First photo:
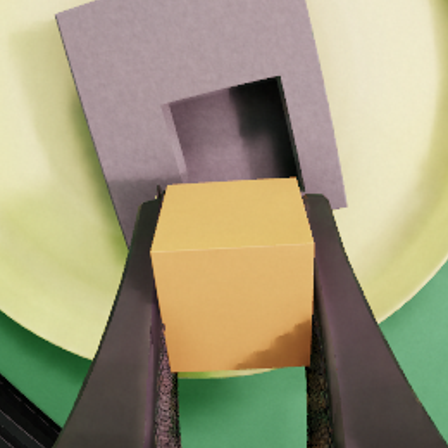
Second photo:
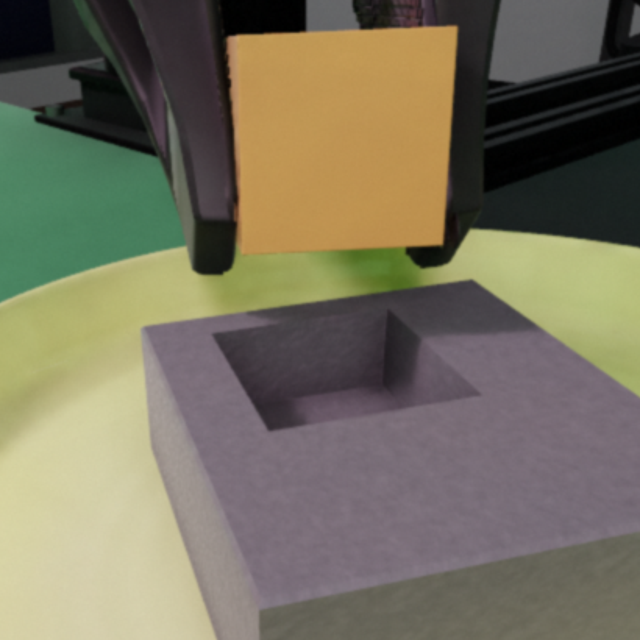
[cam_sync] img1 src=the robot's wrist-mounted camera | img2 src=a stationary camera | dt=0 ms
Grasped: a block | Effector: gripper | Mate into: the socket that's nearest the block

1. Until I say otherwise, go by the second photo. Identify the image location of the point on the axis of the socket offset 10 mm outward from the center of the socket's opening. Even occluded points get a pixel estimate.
(337, 300)
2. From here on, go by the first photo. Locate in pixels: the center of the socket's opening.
(235, 148)
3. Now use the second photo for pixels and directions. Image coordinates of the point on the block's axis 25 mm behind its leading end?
(326, 65)
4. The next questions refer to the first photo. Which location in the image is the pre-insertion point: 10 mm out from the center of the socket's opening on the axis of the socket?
(235, 157)
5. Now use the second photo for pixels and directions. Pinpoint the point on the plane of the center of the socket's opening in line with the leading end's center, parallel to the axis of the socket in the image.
(321, 310)
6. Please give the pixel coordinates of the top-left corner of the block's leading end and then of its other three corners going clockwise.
(225, 217), (389, 209), (443, 245), (241, 255)
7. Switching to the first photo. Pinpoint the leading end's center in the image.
(235, 238)
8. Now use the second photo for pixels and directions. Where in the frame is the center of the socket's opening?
(335, 361)
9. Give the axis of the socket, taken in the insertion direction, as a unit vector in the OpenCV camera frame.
[0.05, 0.88, 0.48]
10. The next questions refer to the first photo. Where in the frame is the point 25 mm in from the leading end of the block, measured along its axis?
(236, 300)
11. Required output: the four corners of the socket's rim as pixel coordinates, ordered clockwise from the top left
(160, 104), (280, 75), (305, 192), (192, 218)
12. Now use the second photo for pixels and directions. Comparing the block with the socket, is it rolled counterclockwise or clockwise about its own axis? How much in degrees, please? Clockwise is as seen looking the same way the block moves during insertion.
Clockwise, 10°
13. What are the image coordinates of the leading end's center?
(323, 230)
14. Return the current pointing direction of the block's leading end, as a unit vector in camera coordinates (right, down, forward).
[0.04, 0.93, 0.36]
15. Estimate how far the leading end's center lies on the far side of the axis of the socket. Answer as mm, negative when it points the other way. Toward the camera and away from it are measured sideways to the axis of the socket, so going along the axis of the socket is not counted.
18.5
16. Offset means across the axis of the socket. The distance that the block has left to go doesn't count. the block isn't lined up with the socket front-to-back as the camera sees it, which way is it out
back, away from the camera
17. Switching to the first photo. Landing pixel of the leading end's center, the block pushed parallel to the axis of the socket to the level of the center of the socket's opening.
(234, 217)
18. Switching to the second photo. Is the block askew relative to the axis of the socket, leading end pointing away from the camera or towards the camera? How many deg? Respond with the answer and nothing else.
Towards, 7°
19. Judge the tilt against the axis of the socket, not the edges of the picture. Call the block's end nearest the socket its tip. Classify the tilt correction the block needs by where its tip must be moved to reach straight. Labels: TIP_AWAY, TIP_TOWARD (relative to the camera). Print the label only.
TIP_AWAY
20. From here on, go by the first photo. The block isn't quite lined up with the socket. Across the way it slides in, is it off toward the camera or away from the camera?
away
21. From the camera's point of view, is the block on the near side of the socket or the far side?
The far side.
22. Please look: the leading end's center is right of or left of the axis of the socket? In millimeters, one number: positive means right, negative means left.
-1.3
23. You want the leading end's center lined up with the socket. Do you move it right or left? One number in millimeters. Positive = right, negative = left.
1.3
